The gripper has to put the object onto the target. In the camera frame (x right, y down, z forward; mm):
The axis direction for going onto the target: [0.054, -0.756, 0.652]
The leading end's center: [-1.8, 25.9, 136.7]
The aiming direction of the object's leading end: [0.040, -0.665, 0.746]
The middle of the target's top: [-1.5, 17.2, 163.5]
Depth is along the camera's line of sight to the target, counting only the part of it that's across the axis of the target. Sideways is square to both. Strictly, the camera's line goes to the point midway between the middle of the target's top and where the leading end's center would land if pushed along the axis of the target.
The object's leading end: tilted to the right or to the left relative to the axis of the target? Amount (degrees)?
0°

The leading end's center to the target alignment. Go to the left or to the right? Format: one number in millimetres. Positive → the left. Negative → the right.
0.4

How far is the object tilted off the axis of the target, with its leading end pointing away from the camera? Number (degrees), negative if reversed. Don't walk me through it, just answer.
7

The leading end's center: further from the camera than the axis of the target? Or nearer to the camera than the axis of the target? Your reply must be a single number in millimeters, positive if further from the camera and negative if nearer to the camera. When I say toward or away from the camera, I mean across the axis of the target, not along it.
-14.6
